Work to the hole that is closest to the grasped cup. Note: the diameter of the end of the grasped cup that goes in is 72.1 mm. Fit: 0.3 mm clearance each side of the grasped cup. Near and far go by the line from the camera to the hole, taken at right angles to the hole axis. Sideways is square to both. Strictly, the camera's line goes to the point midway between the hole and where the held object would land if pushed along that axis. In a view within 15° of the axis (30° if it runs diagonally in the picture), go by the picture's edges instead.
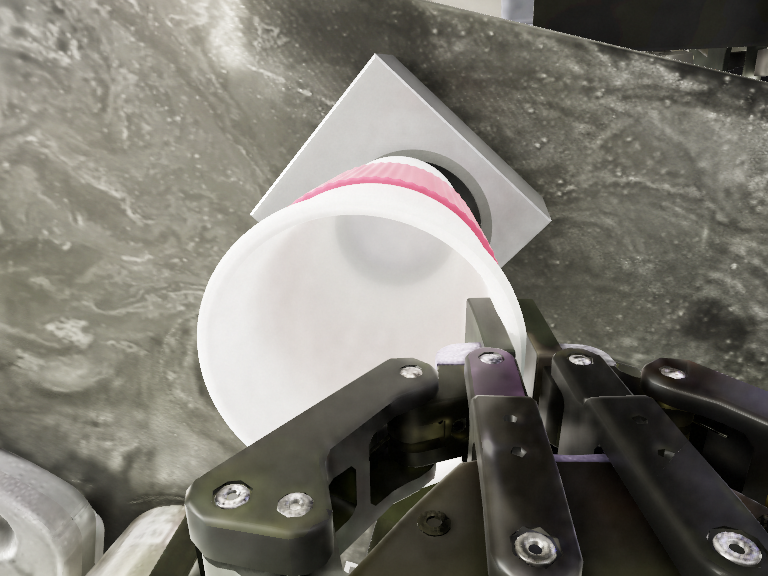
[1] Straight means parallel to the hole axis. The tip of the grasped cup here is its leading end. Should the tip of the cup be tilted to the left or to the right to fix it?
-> The tip should be tilted to the right.

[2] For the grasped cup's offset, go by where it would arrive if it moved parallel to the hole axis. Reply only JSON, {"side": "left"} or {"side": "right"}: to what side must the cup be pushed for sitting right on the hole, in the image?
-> {"side": "right"}

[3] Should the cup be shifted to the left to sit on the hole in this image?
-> No

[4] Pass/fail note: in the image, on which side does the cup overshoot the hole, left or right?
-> Left

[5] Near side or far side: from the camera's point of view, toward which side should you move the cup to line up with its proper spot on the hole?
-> Far side

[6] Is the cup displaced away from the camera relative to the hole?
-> No

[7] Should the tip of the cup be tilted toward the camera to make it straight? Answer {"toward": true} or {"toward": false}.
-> {"toward": true}
